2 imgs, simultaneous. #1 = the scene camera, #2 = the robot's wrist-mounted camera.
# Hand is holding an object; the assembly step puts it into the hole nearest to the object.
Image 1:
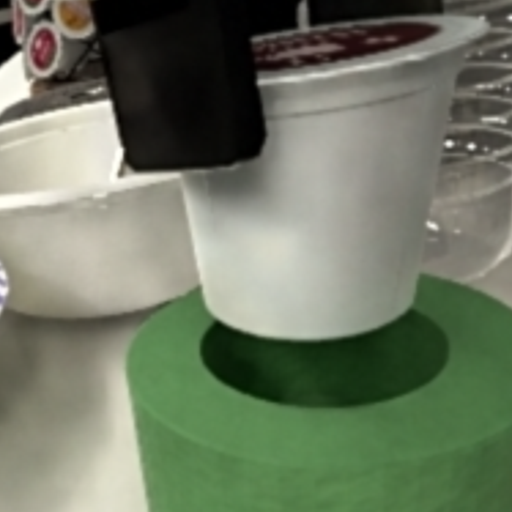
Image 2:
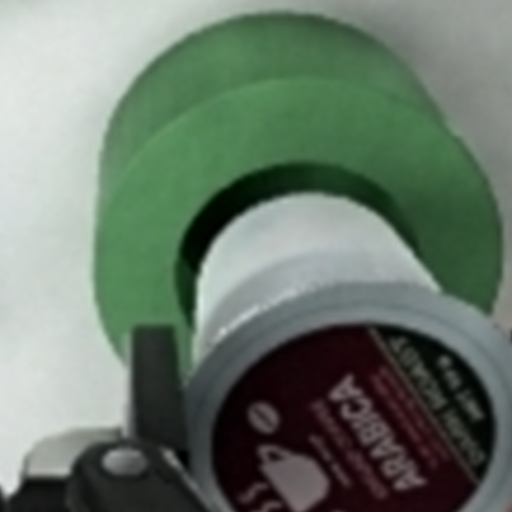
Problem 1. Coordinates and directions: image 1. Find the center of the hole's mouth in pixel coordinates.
[316, 341]

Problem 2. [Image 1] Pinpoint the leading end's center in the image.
[304, 297]

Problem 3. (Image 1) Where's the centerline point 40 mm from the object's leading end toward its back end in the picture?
[299, 75]

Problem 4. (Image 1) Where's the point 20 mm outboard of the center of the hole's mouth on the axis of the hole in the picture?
[314, 244]

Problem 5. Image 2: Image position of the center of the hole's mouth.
[296, 274]

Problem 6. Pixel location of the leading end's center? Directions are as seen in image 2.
[303, 287]

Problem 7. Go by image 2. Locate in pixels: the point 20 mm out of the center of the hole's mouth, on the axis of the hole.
[312, 332]

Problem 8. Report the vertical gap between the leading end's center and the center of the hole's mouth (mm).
9.1 mm

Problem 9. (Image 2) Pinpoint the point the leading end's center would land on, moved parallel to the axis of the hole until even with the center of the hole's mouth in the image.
[296, 263]

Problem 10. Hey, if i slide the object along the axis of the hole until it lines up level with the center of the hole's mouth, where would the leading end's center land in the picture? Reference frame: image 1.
[305, 339]

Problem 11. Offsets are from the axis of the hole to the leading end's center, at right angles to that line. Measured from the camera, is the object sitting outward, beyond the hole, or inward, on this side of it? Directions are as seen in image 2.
Inward

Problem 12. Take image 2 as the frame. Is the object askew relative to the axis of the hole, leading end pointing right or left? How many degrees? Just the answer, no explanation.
left, 1 degree
